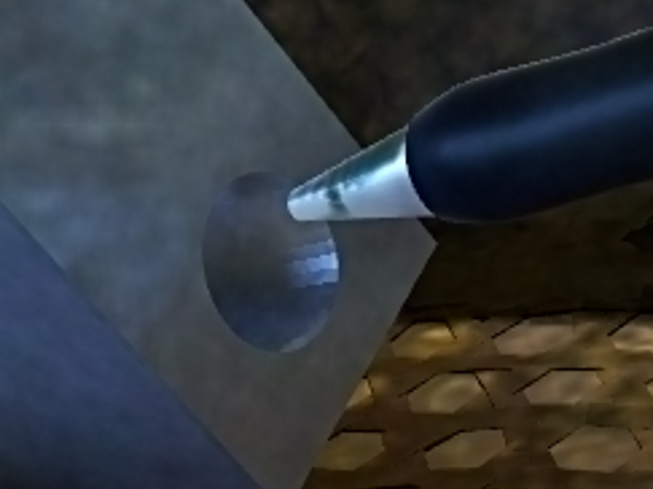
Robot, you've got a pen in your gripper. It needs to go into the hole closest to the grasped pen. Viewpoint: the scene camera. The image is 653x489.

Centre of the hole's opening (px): (272, 261)
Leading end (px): (298, 205)
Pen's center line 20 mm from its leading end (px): (496, 149)
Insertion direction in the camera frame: [-0.69, 0.22, 0.69]
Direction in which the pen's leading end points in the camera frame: [-0.75, 0.26, 0.61]
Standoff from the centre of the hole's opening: 0.99 cm
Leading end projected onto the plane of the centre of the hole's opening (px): (219, 223)
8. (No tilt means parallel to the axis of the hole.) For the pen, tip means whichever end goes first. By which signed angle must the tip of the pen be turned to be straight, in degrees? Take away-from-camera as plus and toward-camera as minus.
+6°
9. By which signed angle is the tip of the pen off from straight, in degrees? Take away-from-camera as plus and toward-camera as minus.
-6°
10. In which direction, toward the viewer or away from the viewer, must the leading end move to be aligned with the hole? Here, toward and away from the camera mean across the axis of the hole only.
Away
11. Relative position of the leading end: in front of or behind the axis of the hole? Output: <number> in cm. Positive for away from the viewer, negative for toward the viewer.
-0.51
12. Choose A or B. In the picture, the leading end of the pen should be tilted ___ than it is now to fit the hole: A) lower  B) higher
B
